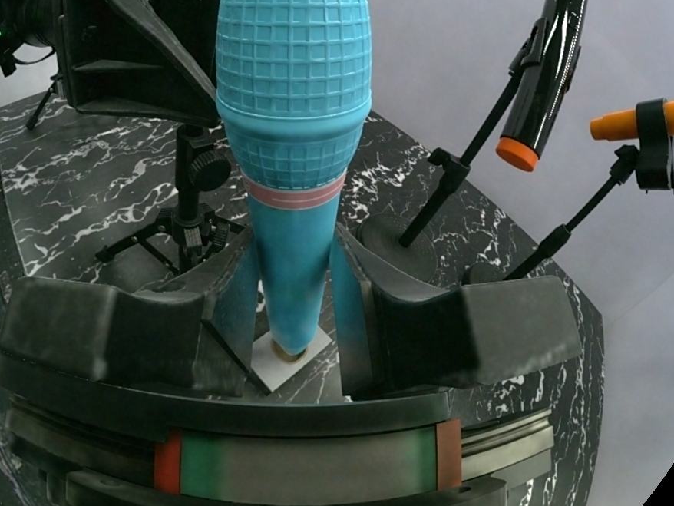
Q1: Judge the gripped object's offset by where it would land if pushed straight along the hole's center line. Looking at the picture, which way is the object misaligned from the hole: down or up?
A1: Down

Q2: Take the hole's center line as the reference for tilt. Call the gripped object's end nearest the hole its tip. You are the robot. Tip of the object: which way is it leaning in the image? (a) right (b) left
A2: a

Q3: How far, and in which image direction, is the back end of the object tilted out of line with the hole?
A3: 16° to the left

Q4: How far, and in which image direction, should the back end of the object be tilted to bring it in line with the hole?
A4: 16° to the right
